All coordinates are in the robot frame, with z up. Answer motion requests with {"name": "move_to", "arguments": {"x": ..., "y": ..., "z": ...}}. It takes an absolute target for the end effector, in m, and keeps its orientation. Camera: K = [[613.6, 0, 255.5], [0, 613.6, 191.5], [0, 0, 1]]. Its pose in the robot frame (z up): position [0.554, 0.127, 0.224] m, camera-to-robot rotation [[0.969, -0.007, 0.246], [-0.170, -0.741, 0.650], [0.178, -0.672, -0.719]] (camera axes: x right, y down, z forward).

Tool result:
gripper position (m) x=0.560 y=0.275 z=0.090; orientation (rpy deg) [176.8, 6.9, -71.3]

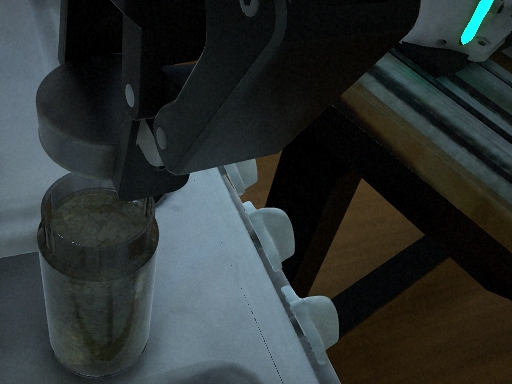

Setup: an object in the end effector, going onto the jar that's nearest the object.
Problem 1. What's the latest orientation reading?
[176.8, 6.9, -71.3]

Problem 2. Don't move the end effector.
{"name": "move_to", "arguments": {"x": 0.560, "y": 0.275, "z": 0.090}}

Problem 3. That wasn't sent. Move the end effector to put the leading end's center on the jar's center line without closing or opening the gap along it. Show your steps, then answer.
Now at x=0.560 y=0.275 z=0.090
Move by x=-0.005 y=-0.003 z=0.000
x: 0.560 - 0.005 = 0.555
y: 0.275 - 0.003 = 0.272
z: 0.090 + 0.000 = 0.090
Answer: {"name": "move_to", "arguments": {"x": 0.555, "y": 0.272, "z": 0.090}}
